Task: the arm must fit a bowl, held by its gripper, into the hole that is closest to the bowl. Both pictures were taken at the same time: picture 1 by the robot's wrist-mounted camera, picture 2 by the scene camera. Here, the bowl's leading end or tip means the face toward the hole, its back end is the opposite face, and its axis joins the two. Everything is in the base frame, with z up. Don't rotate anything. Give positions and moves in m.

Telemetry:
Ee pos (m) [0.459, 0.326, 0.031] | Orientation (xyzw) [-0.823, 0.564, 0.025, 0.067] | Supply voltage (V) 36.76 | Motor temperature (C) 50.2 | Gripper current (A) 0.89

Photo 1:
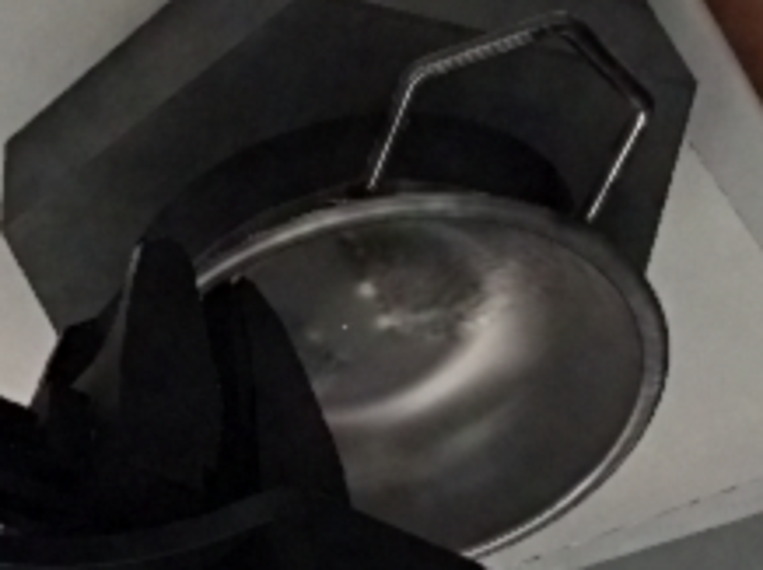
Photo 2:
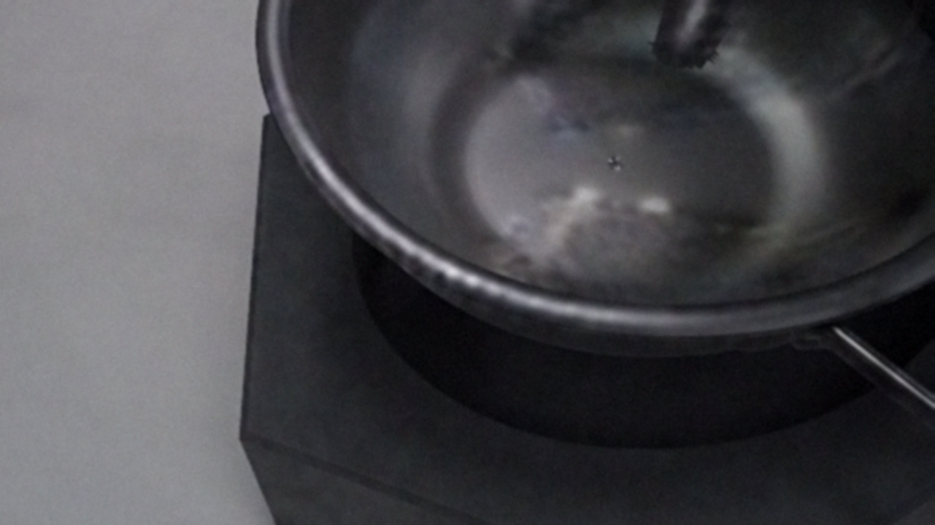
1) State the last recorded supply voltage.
36.76 V

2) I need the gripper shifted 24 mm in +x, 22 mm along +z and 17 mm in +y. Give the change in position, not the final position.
[0.024, 0.017, 0.022]

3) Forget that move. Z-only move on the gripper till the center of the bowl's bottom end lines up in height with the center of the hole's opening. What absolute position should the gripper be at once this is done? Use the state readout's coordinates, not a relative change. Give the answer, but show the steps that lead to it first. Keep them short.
Now at [0.459, 0.326, 0.031]
Move by [0.000, 0.000, -0.005]
x: 0.459 + 0.000 = 0.459
y: 0.326 + 0.000 = 0.326
z: 0.031 - 0.005 = 0.026
Answer: [0.459, 0.326, 0.026]
